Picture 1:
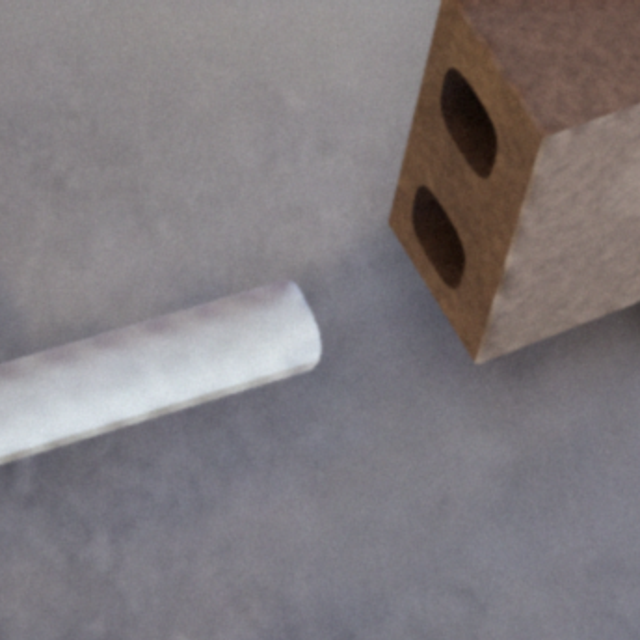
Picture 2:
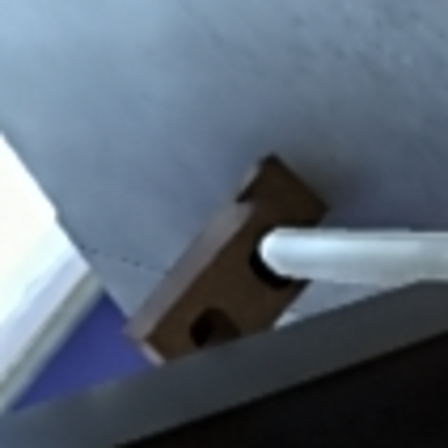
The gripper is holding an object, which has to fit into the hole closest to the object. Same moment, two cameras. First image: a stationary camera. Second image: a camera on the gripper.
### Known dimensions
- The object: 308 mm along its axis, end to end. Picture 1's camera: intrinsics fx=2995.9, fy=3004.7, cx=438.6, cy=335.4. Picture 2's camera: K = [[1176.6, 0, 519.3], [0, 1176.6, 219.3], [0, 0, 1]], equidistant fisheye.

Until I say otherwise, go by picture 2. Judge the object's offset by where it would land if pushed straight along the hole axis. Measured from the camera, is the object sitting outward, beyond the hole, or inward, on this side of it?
Inward
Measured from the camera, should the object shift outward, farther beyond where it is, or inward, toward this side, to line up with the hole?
Outward
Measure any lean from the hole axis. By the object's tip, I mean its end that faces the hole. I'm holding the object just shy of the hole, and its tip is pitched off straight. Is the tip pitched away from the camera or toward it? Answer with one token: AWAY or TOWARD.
TOWARD
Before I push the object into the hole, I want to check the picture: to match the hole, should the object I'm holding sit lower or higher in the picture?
lower
